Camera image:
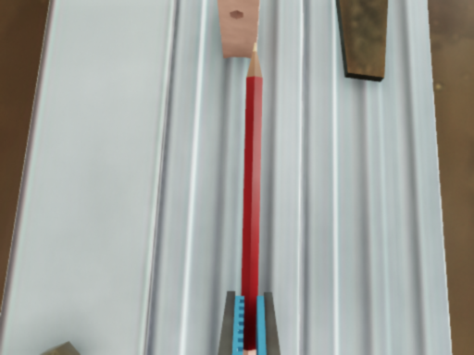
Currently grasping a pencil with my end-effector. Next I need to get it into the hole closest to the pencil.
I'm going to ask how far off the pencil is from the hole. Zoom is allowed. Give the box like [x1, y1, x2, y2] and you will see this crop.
[190, 0, 330, 140]
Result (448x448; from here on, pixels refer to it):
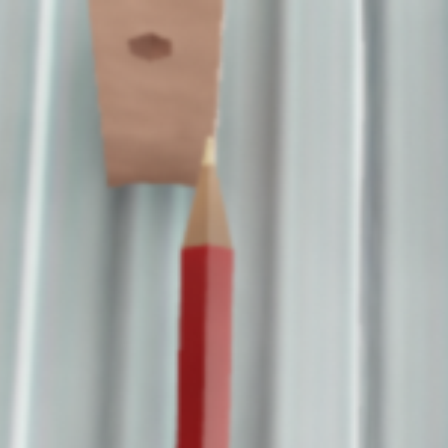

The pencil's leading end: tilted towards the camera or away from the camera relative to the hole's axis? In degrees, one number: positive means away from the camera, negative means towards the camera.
-9
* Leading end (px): (209, 137)
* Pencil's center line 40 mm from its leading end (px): (202, 428)
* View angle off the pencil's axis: 69 deg
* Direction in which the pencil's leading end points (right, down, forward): [0.02, -1.00, 0.03]
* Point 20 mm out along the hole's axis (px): (143, 179)
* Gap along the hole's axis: 1.36 cm
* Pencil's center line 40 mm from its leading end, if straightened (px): (198, 417)
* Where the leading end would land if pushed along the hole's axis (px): (213, 47)
